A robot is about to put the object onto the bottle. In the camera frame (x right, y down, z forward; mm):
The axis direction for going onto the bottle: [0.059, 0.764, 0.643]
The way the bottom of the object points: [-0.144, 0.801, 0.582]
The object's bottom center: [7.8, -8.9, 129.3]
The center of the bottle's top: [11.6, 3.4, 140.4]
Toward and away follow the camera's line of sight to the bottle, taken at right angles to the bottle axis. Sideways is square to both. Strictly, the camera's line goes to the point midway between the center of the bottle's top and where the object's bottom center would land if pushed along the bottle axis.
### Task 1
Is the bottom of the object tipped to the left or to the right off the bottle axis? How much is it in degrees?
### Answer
11° left
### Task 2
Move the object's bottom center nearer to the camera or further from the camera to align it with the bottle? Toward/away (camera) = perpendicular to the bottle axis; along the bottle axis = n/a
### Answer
further
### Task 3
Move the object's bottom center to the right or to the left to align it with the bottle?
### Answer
right
